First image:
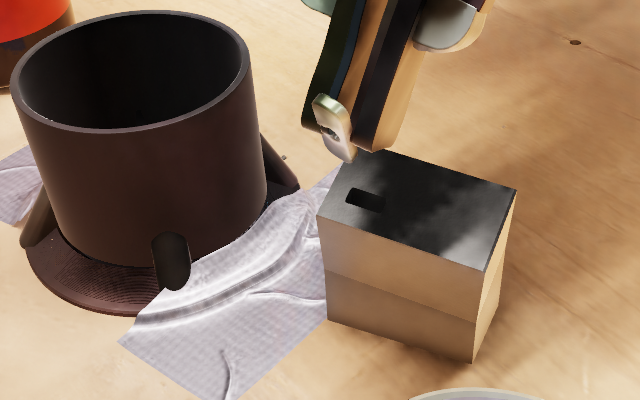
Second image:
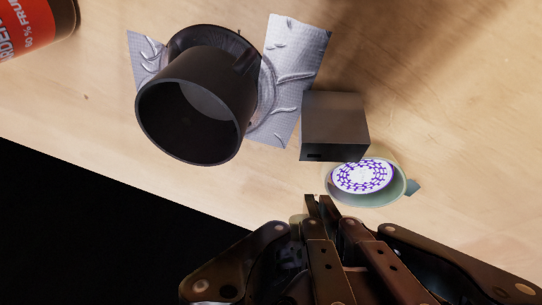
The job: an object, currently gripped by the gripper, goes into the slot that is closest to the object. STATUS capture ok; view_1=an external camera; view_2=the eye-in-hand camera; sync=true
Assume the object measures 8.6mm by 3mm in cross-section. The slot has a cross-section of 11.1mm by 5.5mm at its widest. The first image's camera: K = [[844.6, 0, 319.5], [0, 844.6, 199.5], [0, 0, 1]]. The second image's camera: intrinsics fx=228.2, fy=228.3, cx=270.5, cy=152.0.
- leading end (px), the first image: x=342, y=154
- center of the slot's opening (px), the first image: x=366, y=200
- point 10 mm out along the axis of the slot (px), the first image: x=364, y=180
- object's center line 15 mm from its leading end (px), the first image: x=335, y=127
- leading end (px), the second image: x=313, y=200
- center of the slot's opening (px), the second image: x=314, y=155
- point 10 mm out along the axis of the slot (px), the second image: x=314, y=167
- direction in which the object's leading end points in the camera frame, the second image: [0.02, -0.94, 0.33]
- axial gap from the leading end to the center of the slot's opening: 33 mm
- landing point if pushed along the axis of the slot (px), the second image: x=311, y=161
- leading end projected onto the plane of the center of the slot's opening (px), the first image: x=349, y=225

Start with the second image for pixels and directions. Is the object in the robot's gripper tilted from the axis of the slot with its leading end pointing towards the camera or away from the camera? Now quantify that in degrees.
12° towards

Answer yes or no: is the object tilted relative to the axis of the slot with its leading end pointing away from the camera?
no

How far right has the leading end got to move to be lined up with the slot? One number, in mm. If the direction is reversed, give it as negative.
2

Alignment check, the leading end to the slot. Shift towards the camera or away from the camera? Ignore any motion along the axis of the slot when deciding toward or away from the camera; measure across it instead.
towards

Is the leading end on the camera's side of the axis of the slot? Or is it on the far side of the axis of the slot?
far side

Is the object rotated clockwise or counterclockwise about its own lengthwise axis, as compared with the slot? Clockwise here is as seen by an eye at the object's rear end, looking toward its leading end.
clockwise
